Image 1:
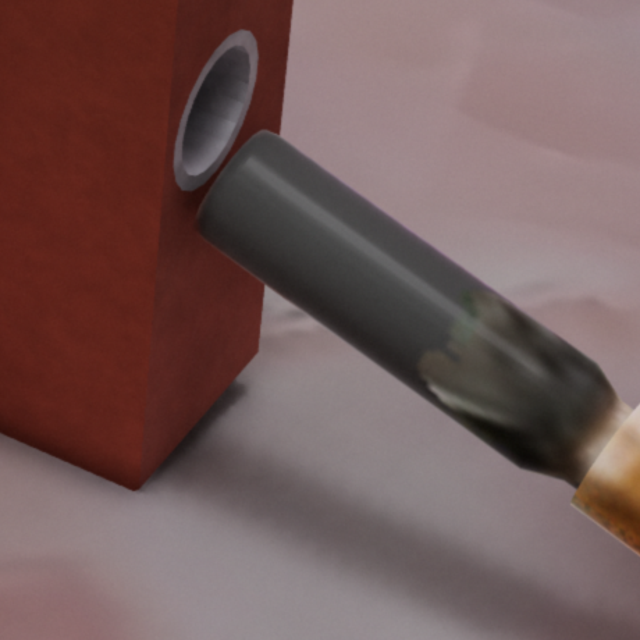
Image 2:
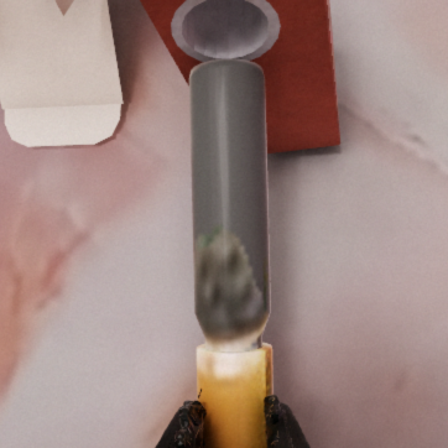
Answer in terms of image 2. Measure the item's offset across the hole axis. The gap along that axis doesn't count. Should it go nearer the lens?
Yes
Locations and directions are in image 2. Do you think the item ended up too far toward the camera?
No
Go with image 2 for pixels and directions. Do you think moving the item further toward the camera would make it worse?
No
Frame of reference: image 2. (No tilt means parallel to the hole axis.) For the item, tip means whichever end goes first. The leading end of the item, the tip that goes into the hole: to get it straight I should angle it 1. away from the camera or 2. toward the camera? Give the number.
1
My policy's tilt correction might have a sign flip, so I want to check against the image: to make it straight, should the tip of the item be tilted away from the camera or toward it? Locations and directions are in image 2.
The tip should be tilted away from the camera.
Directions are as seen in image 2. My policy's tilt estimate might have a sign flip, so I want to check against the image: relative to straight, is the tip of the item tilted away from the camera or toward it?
The tip is tilted toward the camera.
